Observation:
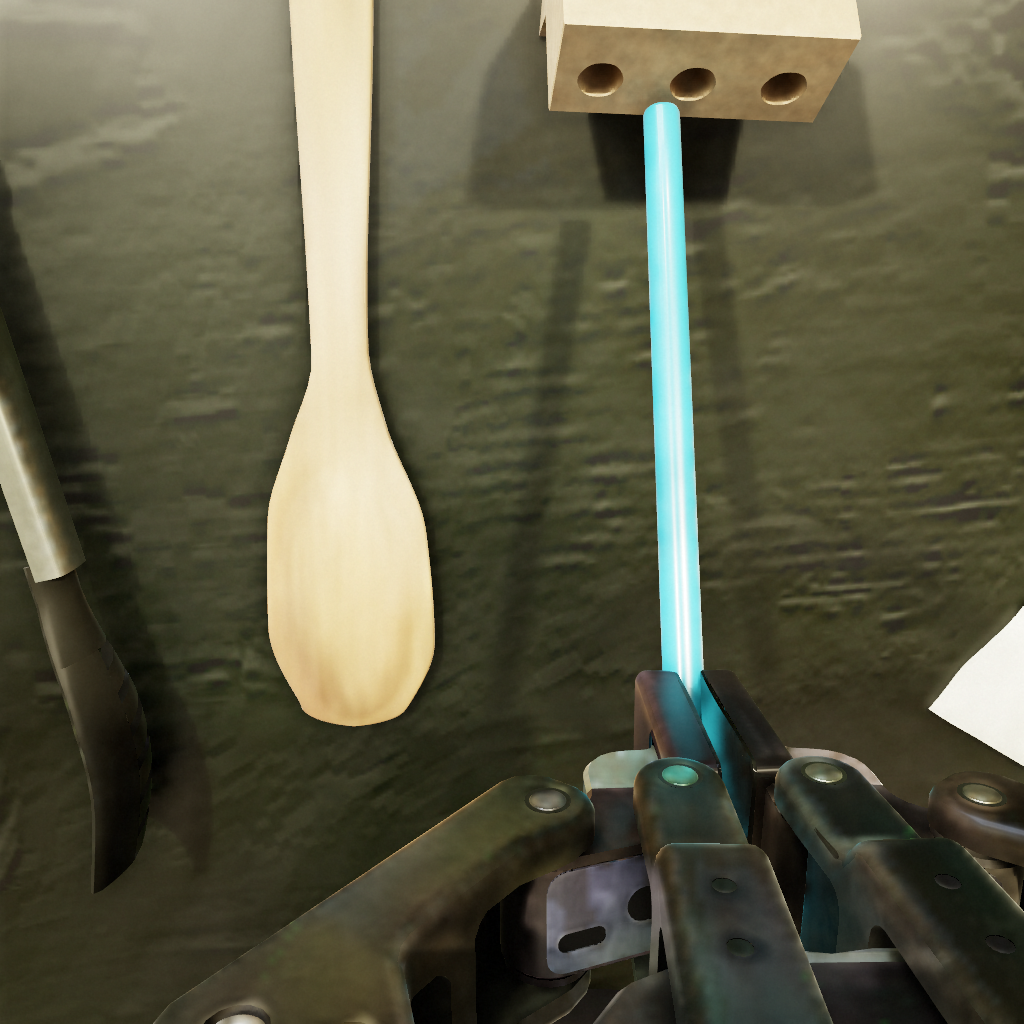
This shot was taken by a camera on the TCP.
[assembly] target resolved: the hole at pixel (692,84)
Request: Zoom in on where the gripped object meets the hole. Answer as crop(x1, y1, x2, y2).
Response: crop(530, 30, 740, 240)
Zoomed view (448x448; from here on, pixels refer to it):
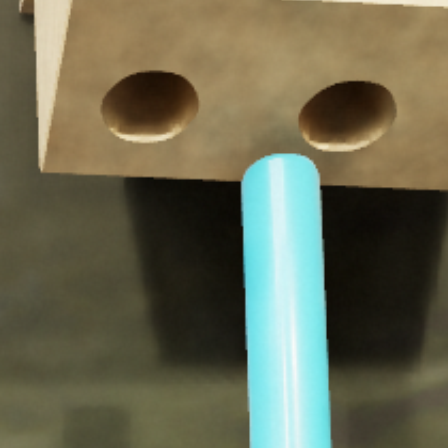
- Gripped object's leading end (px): (280, 171)
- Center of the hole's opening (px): (347, 116)
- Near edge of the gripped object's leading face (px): (277, 147)
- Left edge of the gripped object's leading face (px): (241, 176)
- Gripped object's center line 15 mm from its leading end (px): (285, 317)
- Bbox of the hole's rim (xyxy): [298, 80, 396, 151]
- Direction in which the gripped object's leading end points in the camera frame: [-0.01, -0.98, 0.18]
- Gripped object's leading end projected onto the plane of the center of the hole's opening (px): (278, 151)
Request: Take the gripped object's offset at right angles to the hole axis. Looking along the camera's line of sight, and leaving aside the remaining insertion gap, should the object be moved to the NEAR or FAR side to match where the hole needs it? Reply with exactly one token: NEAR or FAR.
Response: NEAR
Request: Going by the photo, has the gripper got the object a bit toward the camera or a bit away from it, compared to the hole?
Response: A bit away from the camera, 3.1 mm.
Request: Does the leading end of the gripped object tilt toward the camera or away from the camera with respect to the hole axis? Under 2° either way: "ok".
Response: Toward
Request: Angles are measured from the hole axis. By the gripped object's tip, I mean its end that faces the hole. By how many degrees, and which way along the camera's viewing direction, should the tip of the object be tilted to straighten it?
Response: 6° away from the camera
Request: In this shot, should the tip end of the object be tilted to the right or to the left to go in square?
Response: It should be tilted to the left.
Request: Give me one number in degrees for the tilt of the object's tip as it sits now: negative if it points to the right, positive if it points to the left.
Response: -2°
